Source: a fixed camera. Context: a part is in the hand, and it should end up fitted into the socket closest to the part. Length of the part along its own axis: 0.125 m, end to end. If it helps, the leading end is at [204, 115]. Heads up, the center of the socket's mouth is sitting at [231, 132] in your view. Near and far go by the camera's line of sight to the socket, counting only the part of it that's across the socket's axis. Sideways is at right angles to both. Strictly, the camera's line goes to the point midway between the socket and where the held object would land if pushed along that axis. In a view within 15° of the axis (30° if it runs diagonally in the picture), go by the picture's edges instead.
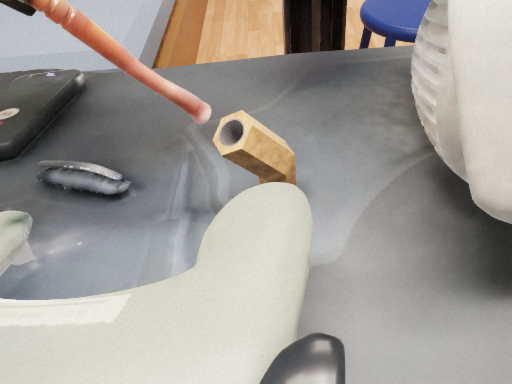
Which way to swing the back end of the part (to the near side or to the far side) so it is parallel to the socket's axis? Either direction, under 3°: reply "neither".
near side
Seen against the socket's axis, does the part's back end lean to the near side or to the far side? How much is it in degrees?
7° to the far side
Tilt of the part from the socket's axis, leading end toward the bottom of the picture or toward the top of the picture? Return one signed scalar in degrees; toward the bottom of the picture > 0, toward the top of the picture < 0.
3
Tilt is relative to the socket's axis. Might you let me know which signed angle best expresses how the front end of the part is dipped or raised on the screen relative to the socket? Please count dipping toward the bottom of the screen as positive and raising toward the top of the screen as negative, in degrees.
+3°
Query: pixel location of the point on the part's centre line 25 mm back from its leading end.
[163, 85]
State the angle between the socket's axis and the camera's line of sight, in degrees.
46
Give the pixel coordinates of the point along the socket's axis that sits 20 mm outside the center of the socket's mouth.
[204, 115]
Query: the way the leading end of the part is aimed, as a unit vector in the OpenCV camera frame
[0.62, 0.39, 0.68]
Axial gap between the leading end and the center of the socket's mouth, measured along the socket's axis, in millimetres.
20 mm
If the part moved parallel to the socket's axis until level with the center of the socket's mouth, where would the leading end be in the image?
[231, 132]
